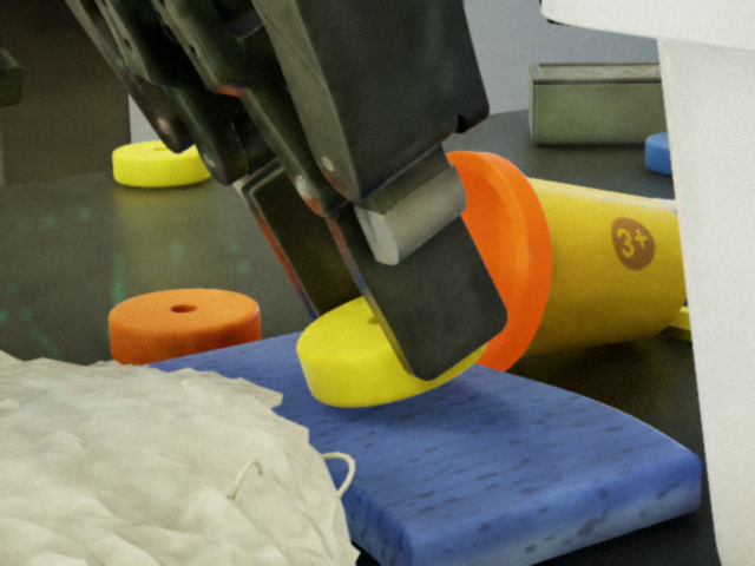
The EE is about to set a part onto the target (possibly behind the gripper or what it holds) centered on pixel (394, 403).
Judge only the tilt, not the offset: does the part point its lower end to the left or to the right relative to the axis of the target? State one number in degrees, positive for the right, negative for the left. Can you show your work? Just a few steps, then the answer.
Lower end at (399, 366)
10 mm back along its center line: (385, 320)
If it were straight, that would be at (399, 317)
The difference has a component of 13.9 px to the left
At about 5.17 px/mm, that's 13.9 / 5.17 = 2.7 mm
Its tail end leans asin(2.7 / 10) = 16° that way, so its lower end points to the right
So: 16
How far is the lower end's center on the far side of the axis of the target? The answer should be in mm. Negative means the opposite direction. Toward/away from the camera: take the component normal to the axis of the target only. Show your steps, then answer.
Lower end at (399, 366), target at (394, 403)
Gap along the axis ≈ 7.3 mm
Pushed straight on, it lands at (400, 401)
Its miss has a component of 1.7 px further from the camera
Scale that way ≈ 1.79 px/mm
Offset = 1.7 / 1.79 = 0.9 mm
So: 0.9
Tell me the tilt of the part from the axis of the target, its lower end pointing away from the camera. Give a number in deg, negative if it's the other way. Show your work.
If it were straight, the part would be seen about 71° from end-on
It's seen about 69° from end-on
Its tail end leans 71 - 69 = 2° nearer to the camera, so its lower end points further from the camera
So: 2
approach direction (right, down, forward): [0.02, 0.96, 0.28]
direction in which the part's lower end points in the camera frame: [0.29, 0.91, 0.30]
